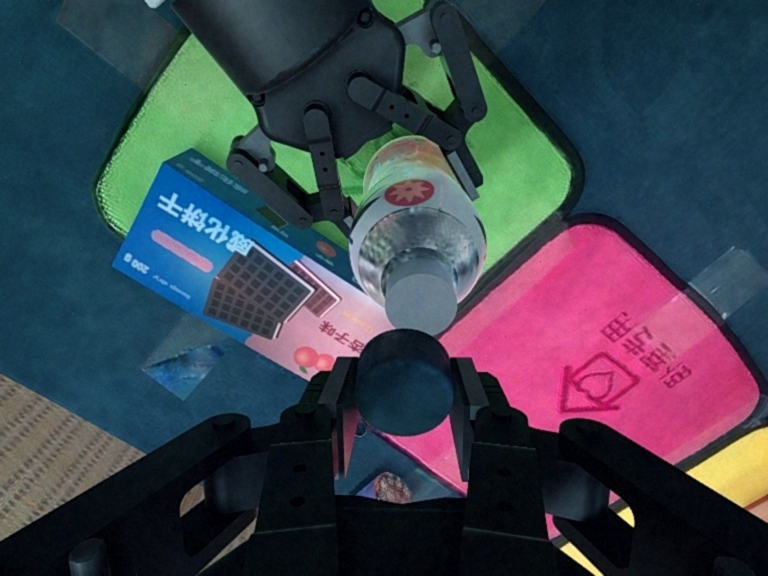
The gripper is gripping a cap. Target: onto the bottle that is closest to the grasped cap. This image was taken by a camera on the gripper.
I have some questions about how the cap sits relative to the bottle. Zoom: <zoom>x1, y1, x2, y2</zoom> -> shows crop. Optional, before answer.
<zoom>290, 230, 480, 420</zoom>
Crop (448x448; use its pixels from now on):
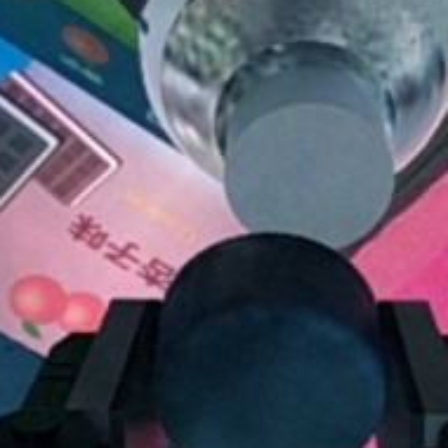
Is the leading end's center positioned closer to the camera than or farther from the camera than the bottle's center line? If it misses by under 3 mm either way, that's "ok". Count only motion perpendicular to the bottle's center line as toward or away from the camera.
farther
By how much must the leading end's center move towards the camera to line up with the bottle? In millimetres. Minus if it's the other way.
11.3
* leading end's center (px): (269, 324)
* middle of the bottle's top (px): (309, 181)
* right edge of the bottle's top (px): (395, 178)
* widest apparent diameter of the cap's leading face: 220 px
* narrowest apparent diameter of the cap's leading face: 181 px
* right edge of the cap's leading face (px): (380, 322)
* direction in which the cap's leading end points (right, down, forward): [0.05, -0.44, 0.90]
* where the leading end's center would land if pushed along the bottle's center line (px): (268, 244)
